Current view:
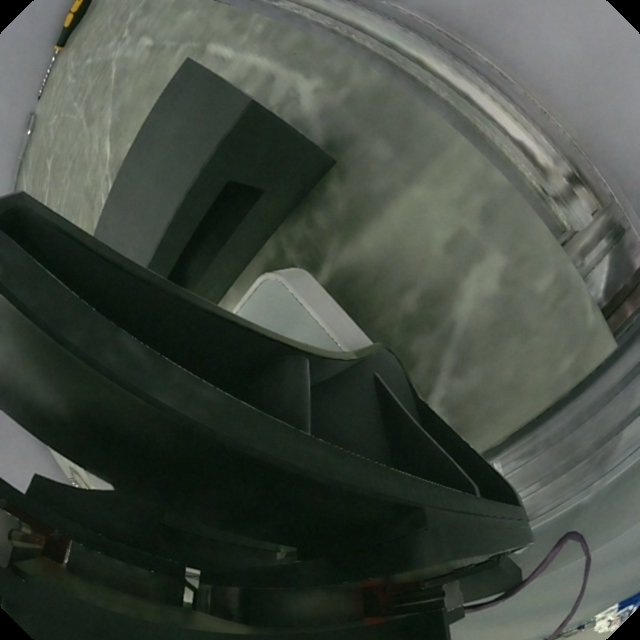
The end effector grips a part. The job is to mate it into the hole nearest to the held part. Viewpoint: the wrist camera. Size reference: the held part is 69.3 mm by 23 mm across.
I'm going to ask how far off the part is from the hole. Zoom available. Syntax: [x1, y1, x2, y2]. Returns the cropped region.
[20, 110, 320, 410]
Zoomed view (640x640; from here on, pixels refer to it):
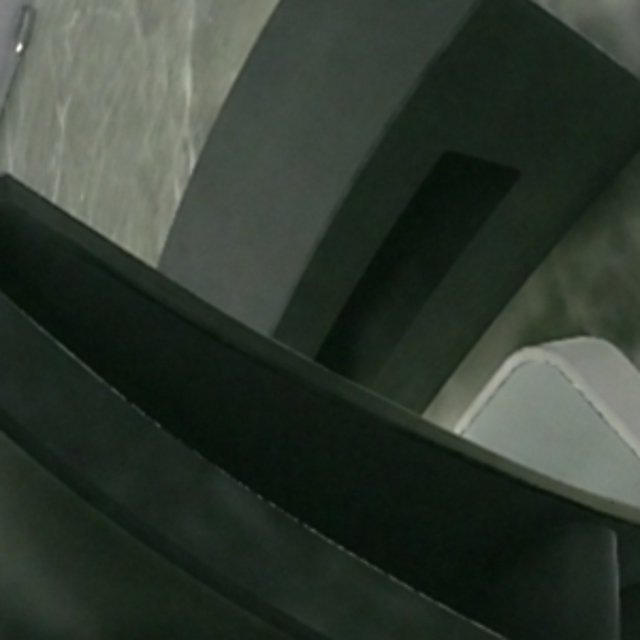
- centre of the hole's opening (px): (383, 310)
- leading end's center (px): (467, 437)
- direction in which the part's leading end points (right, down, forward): [-0.67, -0.74, 0.06]
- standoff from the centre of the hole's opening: 25.1 mm
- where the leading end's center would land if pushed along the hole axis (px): (397, 352)
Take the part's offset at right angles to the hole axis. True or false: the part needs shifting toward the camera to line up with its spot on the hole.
True
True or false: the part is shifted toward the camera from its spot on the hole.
False
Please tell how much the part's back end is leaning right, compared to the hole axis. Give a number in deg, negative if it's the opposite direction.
0
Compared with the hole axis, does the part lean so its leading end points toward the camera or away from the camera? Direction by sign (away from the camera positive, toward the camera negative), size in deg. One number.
+1
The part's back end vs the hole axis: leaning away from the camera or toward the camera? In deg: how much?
toward, 1 degree
